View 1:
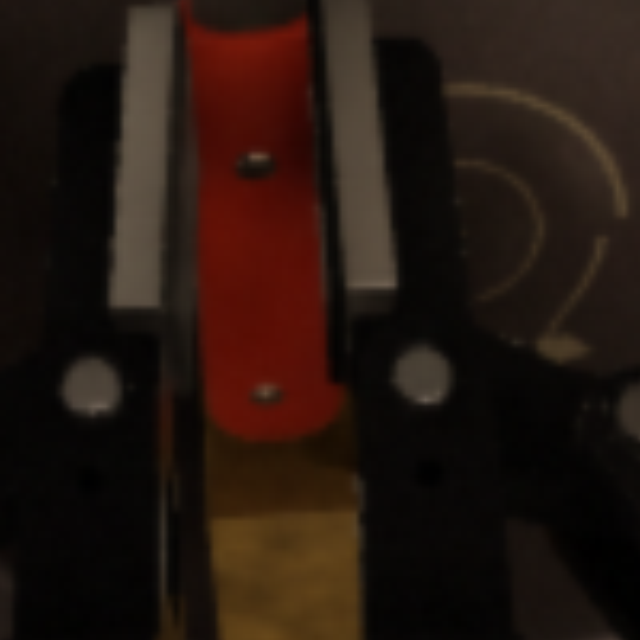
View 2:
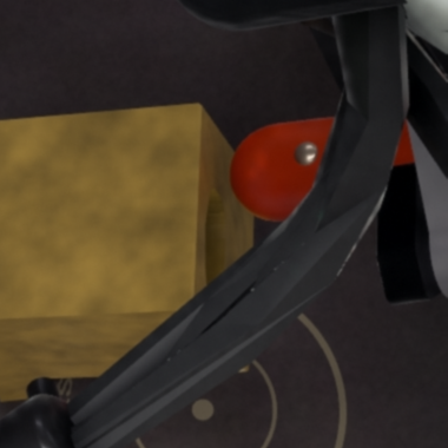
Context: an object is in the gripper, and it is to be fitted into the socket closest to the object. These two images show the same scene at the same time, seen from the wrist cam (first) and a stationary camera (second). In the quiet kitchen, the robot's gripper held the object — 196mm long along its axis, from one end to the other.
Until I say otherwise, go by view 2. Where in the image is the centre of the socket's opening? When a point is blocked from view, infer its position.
[215, 246]
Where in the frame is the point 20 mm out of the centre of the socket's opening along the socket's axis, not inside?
[316, 240]
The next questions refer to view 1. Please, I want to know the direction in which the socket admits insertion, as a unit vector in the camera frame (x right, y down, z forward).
[0.02, 0.70, 0.72]
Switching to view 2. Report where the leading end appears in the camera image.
[231, 178]
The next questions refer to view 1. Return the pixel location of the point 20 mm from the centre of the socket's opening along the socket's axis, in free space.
[378, 349]
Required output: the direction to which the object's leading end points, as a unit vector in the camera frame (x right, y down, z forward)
[0.03, 0.63, 0.77]
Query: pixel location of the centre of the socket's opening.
[375, 430]
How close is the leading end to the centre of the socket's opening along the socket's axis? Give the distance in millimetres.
2.7 mm
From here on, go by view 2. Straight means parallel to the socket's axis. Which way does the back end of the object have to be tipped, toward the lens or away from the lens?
Away from the lens
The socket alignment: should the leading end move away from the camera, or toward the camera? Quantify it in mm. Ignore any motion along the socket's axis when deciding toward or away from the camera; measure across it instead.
Toward, 5.7 mm
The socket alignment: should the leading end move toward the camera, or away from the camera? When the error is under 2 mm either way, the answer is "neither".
Toward
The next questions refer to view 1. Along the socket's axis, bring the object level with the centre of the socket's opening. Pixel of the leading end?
[277, 434]
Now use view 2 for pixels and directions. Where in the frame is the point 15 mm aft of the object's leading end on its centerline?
[305, 168]
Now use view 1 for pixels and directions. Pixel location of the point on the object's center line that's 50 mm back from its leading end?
[261, 222]
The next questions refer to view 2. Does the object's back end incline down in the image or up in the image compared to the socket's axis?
Up
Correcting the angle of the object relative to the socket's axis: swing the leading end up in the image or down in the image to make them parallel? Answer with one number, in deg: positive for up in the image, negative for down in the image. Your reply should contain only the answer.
2.8
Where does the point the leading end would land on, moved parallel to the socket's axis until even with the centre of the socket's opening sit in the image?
[218, 178]
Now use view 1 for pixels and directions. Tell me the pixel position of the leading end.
[276, 423]
